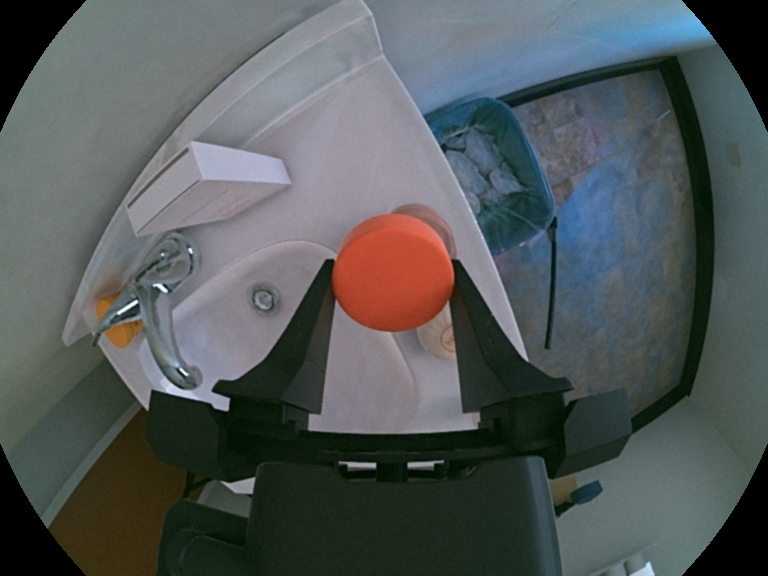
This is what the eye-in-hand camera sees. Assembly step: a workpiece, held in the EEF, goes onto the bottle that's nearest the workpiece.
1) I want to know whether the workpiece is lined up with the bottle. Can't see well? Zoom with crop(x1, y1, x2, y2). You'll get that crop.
crop(290, 170, 490, 370)
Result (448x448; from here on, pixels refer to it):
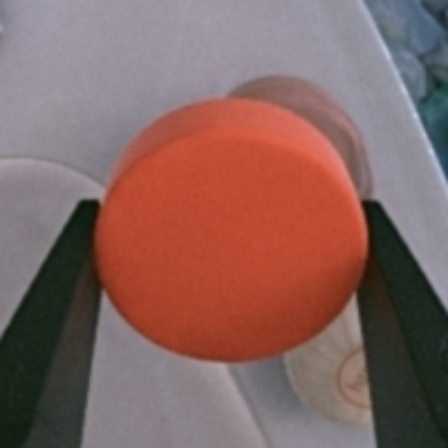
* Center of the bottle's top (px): (282, 192)
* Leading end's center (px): (229, 218)
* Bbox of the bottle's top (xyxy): [190, 101, 373, 277]
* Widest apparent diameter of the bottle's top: 182 px
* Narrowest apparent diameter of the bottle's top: 173 px
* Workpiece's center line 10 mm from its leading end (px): (230, 241)
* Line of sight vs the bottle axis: 16 degrees
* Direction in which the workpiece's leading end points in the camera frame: [0.00, -0.53, 0.84]
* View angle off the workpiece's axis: 28 degrees
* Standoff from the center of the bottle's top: 28 mm
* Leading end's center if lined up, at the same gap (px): (285, 226)
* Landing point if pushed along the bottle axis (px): (235, 185)
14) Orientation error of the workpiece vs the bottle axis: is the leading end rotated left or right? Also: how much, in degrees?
5 degrees left
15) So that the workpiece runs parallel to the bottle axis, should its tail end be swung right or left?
Left
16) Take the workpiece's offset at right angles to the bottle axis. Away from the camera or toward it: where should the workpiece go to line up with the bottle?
Away from it
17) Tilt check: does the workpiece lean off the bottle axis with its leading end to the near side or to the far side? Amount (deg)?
10 degrees to the near side
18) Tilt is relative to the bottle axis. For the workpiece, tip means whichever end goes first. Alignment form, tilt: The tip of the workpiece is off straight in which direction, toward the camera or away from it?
The tip is off straight by 10° toward the camera.
